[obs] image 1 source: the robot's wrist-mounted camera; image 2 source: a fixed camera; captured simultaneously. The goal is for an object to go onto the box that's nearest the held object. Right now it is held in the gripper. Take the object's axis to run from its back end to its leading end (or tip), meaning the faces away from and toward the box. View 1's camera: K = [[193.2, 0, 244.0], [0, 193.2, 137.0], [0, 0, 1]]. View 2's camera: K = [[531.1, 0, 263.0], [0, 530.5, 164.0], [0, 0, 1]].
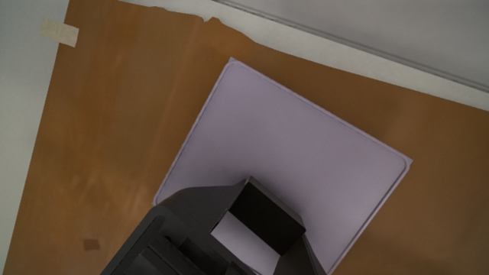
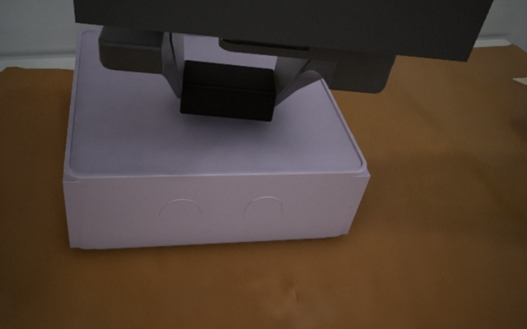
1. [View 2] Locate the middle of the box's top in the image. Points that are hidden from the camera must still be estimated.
(210, 93)

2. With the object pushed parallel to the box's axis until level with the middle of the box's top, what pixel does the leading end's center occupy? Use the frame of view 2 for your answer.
(225, 110)

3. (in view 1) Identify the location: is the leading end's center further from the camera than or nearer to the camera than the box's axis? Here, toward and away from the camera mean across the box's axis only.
further

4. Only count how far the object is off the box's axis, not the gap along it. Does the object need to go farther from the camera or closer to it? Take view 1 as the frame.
Closer to the camera, by 17.2 mm.

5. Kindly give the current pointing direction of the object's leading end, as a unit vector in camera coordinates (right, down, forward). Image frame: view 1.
[0.12, -0.06, 0.99]

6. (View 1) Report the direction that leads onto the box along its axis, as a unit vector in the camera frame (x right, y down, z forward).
[0.13, -0.08, 0.99]

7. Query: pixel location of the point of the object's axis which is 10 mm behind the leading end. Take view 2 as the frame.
(228, 90)

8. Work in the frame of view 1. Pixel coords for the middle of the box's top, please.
(269, 185)

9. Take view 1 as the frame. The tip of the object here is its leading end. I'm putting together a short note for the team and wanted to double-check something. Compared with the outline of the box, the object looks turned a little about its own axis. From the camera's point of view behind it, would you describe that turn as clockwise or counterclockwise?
Clockwise

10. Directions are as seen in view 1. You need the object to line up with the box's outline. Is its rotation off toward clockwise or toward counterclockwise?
It's off toward clockwise.

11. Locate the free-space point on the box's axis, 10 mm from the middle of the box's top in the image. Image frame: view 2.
(212, 79)

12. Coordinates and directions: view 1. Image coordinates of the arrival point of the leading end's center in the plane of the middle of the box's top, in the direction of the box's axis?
(265, 206)

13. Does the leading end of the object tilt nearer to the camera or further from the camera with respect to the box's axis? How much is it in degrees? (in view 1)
1 degree further

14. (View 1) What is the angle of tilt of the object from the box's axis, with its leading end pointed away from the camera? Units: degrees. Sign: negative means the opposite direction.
1

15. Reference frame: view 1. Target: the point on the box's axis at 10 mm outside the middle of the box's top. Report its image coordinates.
(269, 189)

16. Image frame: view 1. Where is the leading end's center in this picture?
(265, 207)

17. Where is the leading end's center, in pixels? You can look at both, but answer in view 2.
(226, 105)

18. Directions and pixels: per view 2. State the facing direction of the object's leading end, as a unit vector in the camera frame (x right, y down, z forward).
[-0.15, 0.76, 0.63]
